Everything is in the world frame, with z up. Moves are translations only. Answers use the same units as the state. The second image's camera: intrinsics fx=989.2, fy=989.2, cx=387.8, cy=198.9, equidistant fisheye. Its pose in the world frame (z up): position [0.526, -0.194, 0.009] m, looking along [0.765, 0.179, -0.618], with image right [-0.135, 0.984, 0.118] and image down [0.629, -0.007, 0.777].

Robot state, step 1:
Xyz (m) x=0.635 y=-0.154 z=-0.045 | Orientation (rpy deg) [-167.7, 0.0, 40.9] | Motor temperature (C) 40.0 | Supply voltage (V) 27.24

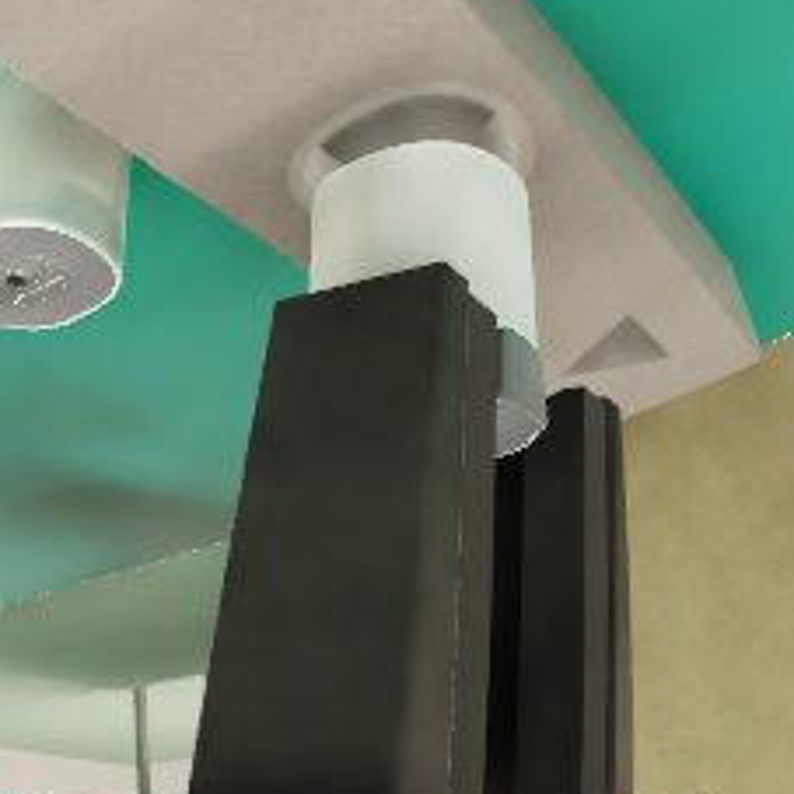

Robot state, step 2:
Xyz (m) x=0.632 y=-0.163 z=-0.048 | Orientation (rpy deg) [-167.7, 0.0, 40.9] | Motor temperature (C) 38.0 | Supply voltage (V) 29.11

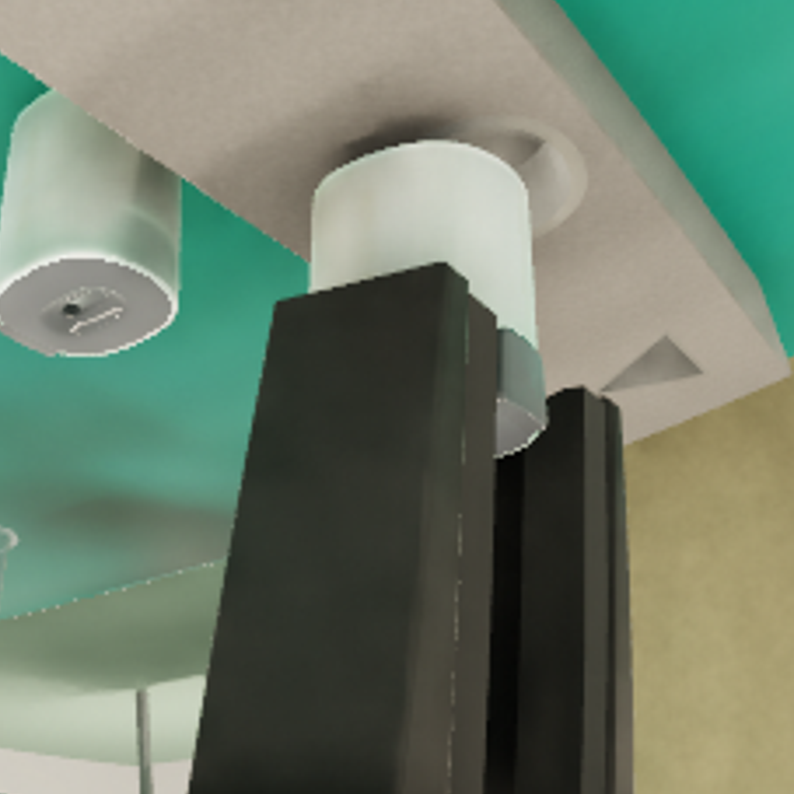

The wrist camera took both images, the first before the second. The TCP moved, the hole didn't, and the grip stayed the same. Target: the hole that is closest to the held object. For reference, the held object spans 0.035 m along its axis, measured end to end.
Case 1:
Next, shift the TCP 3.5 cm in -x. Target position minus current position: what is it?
x=-0.035 y=0.000 z=0.000
